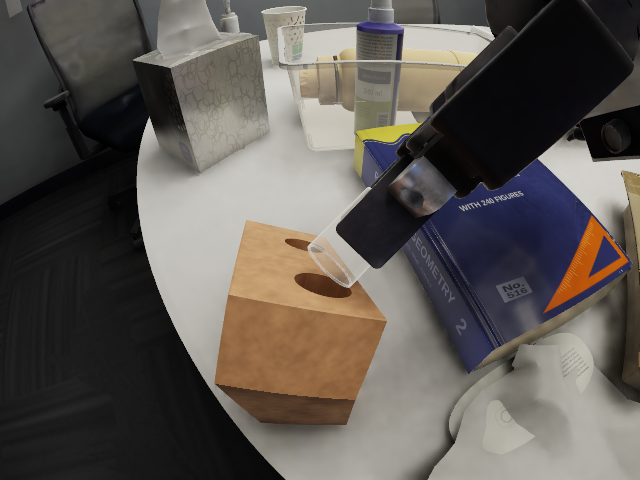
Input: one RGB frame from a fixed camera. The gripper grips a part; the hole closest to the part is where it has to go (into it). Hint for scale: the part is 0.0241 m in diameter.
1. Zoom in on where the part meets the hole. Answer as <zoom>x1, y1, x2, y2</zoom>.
<zoom>270, 220, 370, 320</zoom>
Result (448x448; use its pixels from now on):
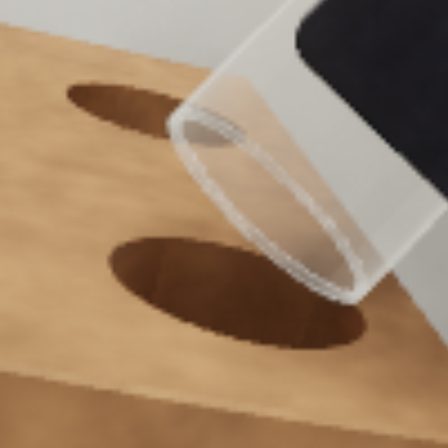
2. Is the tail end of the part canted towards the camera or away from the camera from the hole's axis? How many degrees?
0 deg
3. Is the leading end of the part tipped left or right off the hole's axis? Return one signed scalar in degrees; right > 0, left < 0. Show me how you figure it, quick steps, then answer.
Leading end at (266, 207)
10 mm back along its center line: (341, 130)
If it were straight, that would be at (295, 104)
The difference has a component of 51.8 px right
At about 11.14 px/mm, that's 51.8 / 11.14 = 4.6 mm
Its tail end leans asin(4.6 / 10) = 27° that way, so its leading end points left
Answer: -27
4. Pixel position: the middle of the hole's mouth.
(238, 289)
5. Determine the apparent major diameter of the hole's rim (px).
266 px
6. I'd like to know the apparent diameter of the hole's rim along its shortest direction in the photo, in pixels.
88 px
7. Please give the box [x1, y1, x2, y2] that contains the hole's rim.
[109, 237, 365, 349]
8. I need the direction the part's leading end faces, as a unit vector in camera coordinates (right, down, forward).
[-0.67, 0.71, 0.21]
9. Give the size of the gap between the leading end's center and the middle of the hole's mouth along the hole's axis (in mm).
8.4 mm
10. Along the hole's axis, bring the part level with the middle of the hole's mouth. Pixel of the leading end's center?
(242, 290)
